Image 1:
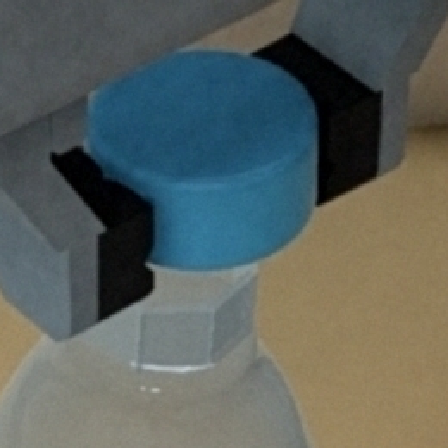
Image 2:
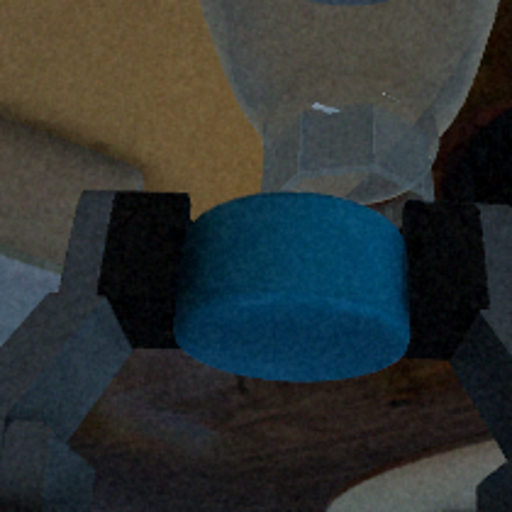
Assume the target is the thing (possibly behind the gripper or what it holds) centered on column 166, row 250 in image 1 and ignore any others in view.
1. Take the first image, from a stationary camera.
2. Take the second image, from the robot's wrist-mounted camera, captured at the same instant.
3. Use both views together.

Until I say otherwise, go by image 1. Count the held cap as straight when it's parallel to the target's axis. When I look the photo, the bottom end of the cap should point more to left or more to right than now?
left

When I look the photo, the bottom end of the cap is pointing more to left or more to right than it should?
right

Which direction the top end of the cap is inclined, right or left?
It is inclined to the left.

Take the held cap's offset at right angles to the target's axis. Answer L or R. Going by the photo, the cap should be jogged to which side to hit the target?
L

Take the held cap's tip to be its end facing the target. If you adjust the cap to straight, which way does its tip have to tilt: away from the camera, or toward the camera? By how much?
Away from the camera, 4 degrees

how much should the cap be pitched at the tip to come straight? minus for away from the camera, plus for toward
-4°

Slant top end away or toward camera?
toward

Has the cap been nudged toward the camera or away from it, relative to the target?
Away from it

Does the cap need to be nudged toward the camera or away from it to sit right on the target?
Toward it
